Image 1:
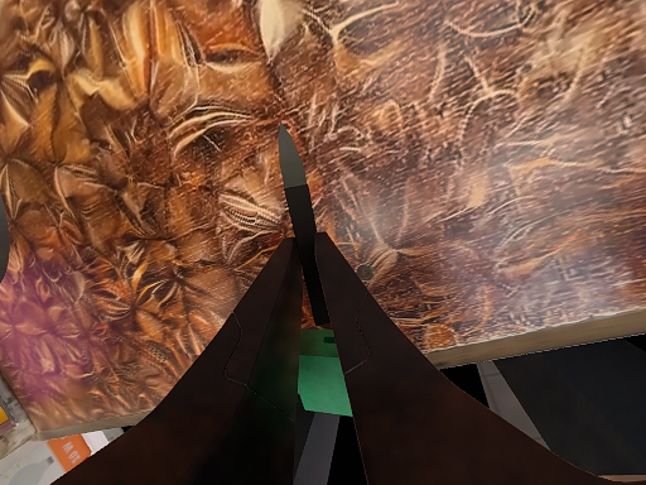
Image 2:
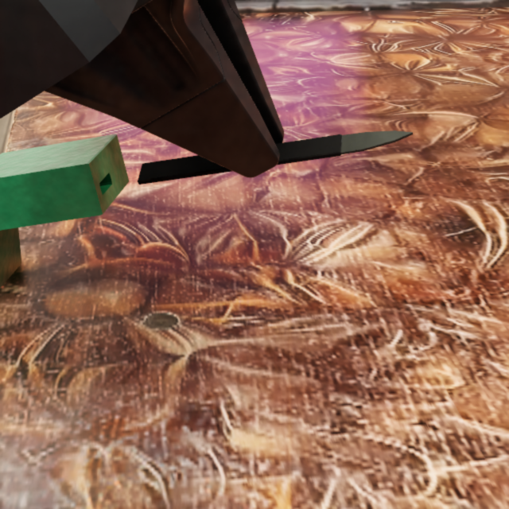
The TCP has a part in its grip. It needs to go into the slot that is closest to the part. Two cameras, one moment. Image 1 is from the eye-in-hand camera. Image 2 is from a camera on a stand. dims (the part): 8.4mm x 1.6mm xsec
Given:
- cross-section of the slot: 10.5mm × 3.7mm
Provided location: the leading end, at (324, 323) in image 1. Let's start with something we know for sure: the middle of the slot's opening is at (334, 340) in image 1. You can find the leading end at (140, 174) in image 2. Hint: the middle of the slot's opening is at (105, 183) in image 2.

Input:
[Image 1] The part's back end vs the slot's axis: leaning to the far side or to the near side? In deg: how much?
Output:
0°
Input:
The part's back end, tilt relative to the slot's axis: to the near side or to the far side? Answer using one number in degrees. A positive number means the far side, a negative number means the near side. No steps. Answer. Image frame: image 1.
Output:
0
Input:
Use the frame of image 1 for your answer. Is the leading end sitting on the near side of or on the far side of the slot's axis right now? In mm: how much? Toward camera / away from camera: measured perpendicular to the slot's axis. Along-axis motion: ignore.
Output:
Far side, 0.5 mm
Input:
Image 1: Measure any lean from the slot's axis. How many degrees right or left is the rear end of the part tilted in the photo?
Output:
2° right.
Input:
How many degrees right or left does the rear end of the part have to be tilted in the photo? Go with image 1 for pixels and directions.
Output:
2° left.
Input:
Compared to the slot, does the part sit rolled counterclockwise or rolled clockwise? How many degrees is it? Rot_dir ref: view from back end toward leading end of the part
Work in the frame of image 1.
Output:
Counterclockwise, 21°
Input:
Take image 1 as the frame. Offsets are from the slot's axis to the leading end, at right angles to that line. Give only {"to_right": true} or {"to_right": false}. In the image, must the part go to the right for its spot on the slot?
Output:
{"to_right": true}
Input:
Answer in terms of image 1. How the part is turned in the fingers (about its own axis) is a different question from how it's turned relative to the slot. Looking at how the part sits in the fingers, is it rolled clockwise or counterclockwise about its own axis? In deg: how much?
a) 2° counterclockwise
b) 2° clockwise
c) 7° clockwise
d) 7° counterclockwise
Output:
d
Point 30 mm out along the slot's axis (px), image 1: (321, 284)
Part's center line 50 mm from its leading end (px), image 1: (302, 214)
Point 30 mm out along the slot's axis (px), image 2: (203, 168)
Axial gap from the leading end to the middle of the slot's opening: 10.2 mm
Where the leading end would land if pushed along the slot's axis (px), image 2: (107, 179)
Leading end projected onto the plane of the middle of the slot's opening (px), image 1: (328, 340)
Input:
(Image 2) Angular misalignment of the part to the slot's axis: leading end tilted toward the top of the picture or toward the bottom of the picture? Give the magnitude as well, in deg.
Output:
Up, 1°
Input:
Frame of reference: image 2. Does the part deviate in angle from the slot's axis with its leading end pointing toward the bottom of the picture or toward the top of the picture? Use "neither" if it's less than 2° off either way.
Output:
neither
